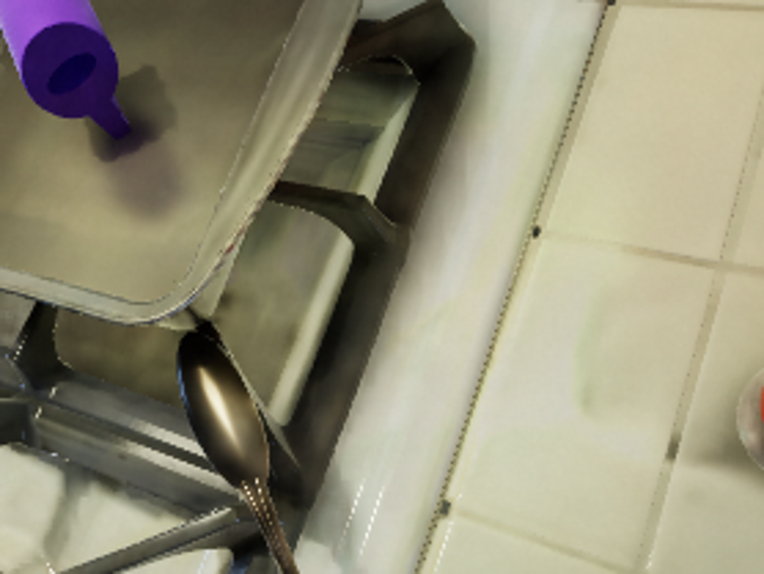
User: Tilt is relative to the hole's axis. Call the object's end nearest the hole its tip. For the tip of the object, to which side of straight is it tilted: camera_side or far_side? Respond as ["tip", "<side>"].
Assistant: ["tip", "camera_side"]
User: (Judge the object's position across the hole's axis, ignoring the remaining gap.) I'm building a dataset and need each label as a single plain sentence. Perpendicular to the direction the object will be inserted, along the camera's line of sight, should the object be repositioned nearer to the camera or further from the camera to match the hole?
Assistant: It should be repositioned nearer to the camera.
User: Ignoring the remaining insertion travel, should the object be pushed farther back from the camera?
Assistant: No.
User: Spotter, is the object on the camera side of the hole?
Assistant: No
